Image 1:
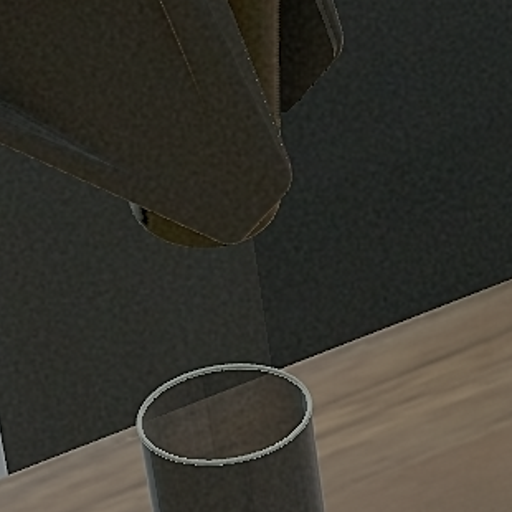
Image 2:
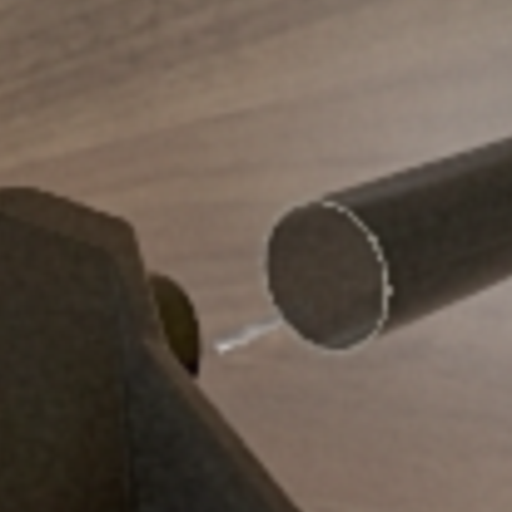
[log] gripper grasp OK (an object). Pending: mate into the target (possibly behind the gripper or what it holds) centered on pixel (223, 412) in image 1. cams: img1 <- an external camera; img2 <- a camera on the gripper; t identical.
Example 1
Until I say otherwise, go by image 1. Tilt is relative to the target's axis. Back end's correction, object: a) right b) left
b
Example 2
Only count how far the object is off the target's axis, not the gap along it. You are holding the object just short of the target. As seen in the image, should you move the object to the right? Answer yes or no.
No
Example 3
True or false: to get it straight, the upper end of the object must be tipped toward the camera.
False
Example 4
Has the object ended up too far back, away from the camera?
Yes
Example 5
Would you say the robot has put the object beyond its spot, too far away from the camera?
Yes
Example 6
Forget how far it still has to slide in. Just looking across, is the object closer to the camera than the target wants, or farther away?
farther away
